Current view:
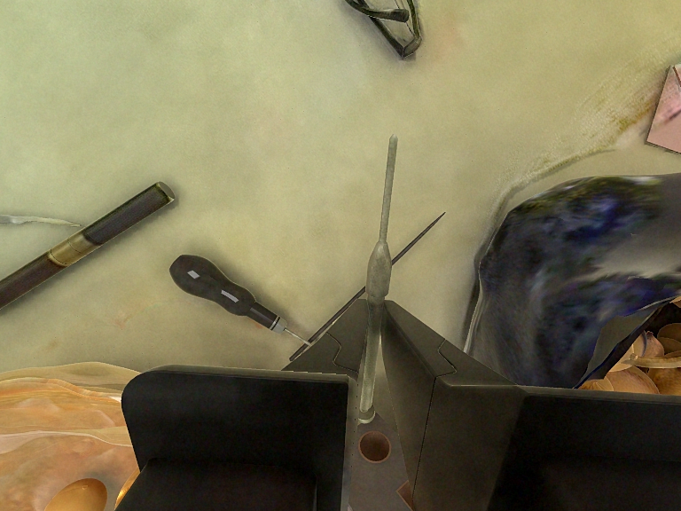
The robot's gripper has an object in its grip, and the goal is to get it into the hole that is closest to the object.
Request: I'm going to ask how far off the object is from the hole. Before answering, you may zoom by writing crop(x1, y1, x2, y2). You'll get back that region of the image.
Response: crop(270, 331, 450, 511)
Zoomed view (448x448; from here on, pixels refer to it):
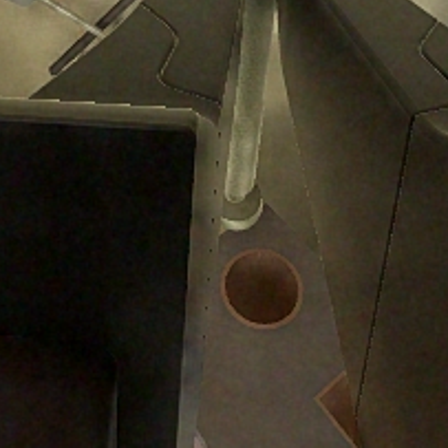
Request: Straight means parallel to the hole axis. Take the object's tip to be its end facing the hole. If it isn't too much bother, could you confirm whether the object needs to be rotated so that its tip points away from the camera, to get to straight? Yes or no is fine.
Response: No
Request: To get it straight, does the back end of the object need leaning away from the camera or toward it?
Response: Away from the camera
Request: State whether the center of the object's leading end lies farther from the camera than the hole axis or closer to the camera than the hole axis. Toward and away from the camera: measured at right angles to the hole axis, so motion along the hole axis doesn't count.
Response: farther
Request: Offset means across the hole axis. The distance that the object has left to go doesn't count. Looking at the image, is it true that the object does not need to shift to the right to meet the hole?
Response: No
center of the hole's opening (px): [261, 286]
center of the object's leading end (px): [232, 208]
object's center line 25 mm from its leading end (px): [243, 117]
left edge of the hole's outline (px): [224, 284]
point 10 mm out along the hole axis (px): [261, 248]
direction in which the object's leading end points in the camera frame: [-0.03, 0.90, 0.44]
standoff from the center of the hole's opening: 17.3 mm
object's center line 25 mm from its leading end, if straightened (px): [231, 102]
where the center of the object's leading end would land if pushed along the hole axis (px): [233, 274]
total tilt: 9°
